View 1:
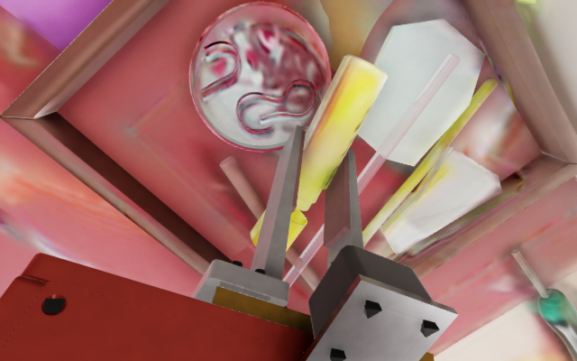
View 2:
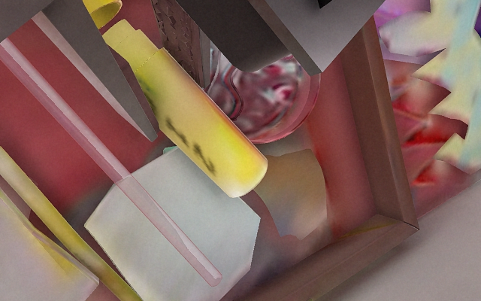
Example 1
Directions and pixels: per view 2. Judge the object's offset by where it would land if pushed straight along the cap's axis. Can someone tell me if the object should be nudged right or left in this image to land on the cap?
It should be nudged left.
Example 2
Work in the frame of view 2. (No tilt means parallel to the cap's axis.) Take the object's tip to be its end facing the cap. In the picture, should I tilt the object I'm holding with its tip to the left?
No
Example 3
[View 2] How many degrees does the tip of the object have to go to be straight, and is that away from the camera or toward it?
3.6°, away from the camera
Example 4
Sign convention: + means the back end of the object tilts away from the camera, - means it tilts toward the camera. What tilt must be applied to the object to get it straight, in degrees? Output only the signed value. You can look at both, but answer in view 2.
-3.6
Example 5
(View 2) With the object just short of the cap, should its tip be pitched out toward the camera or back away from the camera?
Back away from the camera
